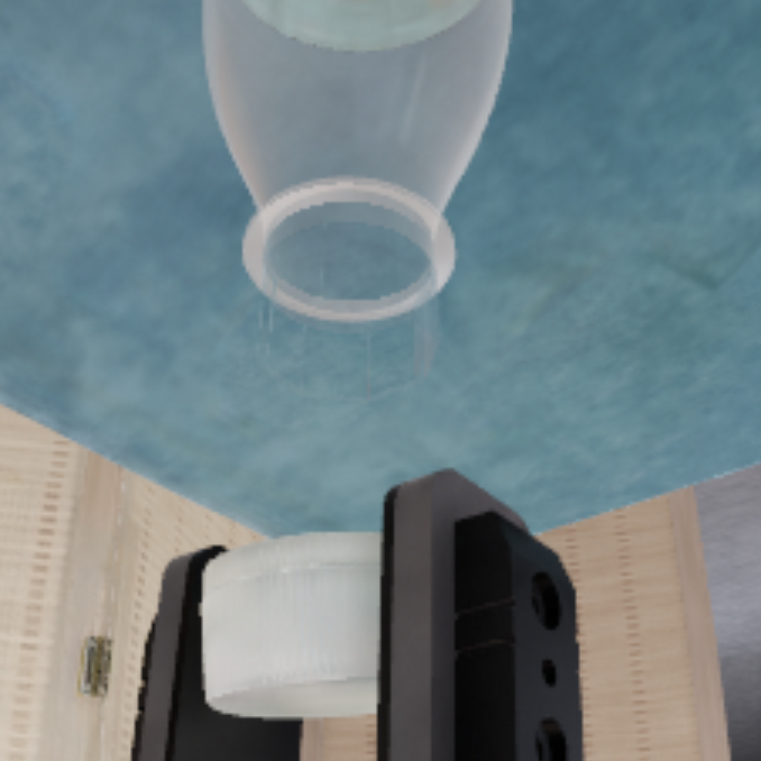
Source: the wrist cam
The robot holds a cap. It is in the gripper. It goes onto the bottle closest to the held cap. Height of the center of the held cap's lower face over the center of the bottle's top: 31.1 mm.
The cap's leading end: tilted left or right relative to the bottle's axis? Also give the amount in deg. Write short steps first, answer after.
Leading end at [327, 568]
10 mm back along its center line: [332, 648]
If it were straight, that would be at [325, 645]
The difference has a component of 7.2 px right
At about 8.36 px/mm, that's 7.2 / 8.36 = 0.9 mm
Its tail end leans asin(0.9 / 10) = 5° that way, so its leading end points left
Answer: 5° left

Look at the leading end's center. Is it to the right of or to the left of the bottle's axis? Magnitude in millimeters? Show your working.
Leading end at [327, 568], bottle at [345, 353]
Gap along the axis ≈ 31.1 mm
Pushed straight on, it lands at [334, 360]
Its miss has a component of 11.3 px left
Scale that way ≈ 7.27 px/mm
Offset = 11.3 / 7.27 = 1.6 mm
Answer: 1.6 mm left

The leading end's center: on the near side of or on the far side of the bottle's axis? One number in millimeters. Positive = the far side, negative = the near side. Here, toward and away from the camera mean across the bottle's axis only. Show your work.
Leading end at [327, 568], bottle at [345, 353]
Gap along the axis ≈ 31.1 mm
Pushed straight on, it lands at [334, 360]
Its miss has a component of 7.6 px to the far side
Scale that way ≈ 4.16 px/mm
Offset = 7.6 / 4.16 = 1.8 mm
Answer: 1.8

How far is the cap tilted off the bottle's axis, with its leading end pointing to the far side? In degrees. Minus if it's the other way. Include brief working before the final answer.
If it were straight, the cap would be seen about 67° from end-on
It's seen about 74° from end-on
Its tail end leans 74 - 67 = 7° to the far side, so its leading end points to the near side
Answer: -7

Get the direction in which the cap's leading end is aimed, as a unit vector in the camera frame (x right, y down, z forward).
[-0.08, -0.91, 0.40]

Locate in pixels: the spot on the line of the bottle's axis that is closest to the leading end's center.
[340, 563]
